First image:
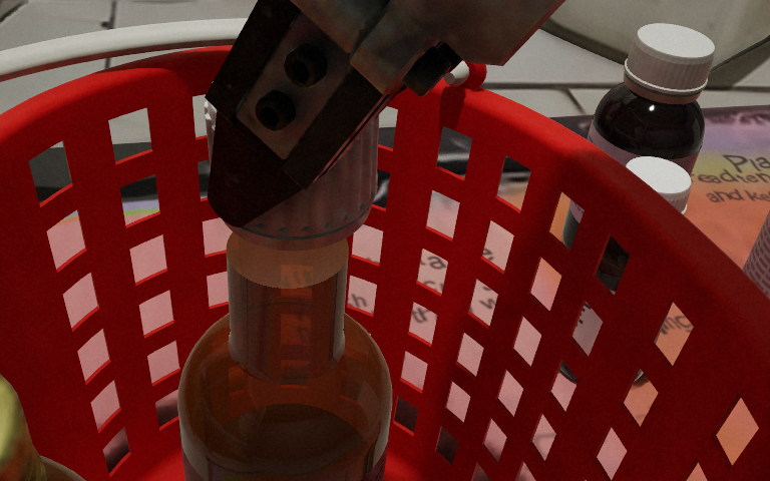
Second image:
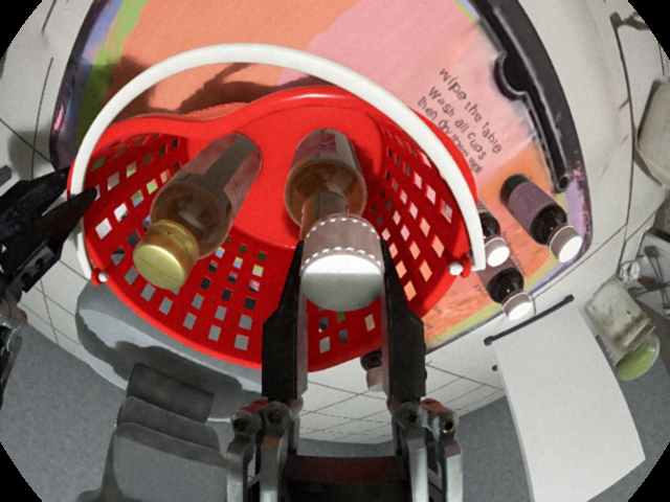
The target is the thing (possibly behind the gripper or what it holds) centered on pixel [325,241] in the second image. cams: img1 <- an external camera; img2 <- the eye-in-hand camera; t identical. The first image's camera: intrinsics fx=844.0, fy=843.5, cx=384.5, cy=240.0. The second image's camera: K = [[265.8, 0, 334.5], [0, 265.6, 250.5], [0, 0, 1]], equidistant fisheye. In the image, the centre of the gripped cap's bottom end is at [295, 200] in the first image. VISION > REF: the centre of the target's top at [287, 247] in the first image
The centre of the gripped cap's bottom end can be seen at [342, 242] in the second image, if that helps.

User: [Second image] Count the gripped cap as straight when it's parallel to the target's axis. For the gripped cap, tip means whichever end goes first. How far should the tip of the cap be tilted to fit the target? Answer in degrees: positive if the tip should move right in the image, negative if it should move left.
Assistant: -3°
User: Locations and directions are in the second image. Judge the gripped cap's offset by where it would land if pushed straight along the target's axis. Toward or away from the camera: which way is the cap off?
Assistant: Toward the camera
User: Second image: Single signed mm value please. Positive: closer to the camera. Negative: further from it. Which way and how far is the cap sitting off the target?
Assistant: 3
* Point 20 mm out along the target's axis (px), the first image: [289, 162]
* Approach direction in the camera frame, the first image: [-0.08, 0.78, 0.63]
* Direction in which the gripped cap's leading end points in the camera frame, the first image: [-0.05, 0.74, 0.67]
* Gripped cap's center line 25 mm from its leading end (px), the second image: [342, 285]
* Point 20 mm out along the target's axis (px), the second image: [326, 272]
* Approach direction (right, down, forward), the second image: [-0.03, -0.64, 0.76]
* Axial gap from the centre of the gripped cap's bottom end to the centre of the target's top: 6 mm
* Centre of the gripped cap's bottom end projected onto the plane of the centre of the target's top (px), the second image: [341, 234]
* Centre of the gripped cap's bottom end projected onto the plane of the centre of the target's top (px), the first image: [295, 222]
